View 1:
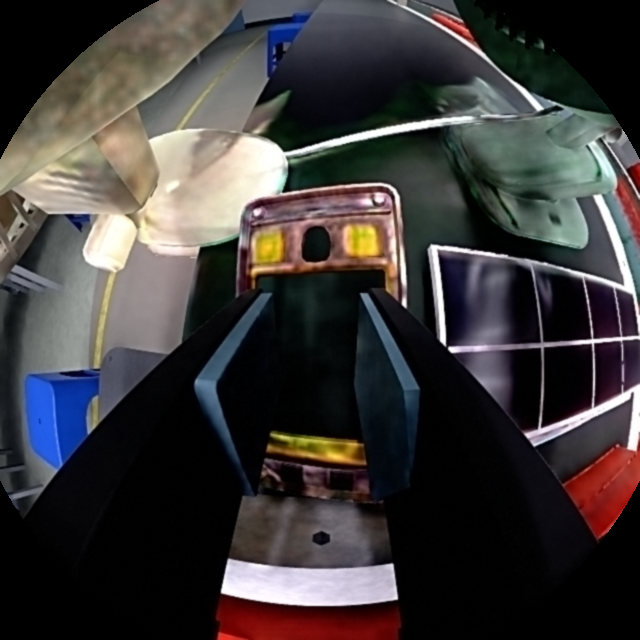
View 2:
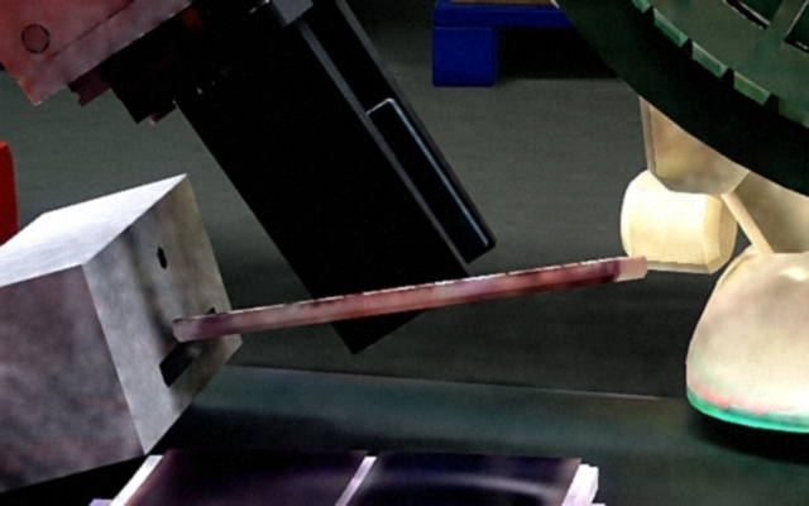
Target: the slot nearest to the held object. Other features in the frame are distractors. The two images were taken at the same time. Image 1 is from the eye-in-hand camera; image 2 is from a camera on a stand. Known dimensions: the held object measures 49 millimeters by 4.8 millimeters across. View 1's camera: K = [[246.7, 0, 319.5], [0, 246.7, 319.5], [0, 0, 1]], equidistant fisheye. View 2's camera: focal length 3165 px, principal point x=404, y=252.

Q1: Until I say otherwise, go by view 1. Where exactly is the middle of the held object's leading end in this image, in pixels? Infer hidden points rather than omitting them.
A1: x=316, y=493
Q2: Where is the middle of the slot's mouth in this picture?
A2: x=322, y=492
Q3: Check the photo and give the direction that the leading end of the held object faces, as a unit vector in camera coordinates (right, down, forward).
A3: [0.00, 1.00, -0.01]
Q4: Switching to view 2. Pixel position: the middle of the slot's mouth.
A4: x=191, y=346
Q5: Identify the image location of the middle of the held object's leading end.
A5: x=199, y=327
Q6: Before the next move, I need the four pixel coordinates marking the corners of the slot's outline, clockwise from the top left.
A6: x=213, y=305, x=221, y=329, x=166, y=389, x=158, y=364
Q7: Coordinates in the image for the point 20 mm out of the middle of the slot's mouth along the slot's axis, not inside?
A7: x=277, y=323
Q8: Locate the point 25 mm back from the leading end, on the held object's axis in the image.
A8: x=310, y=312
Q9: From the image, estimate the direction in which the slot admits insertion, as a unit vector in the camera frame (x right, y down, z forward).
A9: [-0.94, 0.25, 0.23]
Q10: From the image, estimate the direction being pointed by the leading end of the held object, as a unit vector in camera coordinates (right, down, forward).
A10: [-0.97, 0.14, 0.22]
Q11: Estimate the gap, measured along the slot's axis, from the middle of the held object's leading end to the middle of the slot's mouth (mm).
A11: 2.6
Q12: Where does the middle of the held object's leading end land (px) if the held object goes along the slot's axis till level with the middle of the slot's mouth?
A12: x=188, y=330
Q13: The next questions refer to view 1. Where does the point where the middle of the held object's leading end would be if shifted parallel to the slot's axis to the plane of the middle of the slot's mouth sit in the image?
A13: x=316, y=498
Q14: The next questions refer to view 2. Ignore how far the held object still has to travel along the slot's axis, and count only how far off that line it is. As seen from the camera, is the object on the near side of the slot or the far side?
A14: far
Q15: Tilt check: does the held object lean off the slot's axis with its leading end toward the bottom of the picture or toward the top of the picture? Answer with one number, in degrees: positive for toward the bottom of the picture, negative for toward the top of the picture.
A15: -7
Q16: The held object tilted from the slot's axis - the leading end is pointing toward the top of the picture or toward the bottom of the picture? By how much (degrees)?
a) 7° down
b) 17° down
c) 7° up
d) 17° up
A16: c
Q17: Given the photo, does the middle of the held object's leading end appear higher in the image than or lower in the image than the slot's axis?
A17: higher
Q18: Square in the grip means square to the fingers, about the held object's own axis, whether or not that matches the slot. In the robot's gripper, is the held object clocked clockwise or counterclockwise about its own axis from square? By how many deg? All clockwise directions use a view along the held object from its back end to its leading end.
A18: 13° clockwise
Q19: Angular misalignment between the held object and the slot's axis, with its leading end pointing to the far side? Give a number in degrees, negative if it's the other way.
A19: -1
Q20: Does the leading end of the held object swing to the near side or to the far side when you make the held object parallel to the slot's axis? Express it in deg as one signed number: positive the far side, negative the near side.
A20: 1
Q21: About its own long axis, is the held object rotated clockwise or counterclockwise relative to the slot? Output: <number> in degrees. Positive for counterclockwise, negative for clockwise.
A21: -13
